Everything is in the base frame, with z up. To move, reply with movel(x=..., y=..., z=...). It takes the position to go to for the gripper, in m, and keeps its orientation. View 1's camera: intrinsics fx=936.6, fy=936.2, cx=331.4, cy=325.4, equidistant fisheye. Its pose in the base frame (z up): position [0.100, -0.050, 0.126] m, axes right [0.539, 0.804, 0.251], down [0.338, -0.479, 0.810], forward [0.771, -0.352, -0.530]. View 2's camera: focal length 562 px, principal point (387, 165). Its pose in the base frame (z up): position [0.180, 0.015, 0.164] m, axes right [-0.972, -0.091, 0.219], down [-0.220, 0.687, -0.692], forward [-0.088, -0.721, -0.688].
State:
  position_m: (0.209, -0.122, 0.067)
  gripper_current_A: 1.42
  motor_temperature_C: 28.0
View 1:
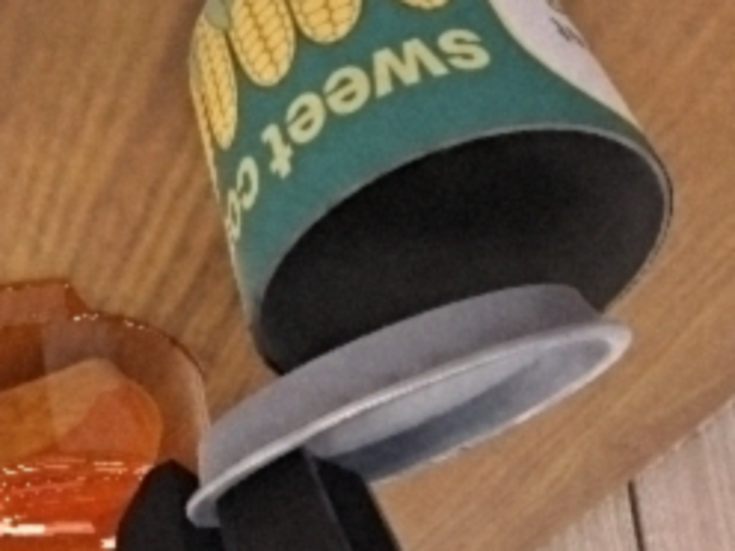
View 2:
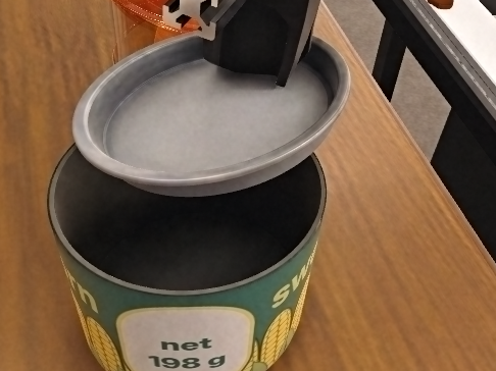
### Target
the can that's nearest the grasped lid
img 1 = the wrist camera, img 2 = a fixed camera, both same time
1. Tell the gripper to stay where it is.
movel(x=0.209, y=-0.122, z=0.067)
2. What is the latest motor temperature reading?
28.0 C
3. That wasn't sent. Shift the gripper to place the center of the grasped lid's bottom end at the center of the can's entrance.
movel(x=0.211, y=-0.106, z=0.057)
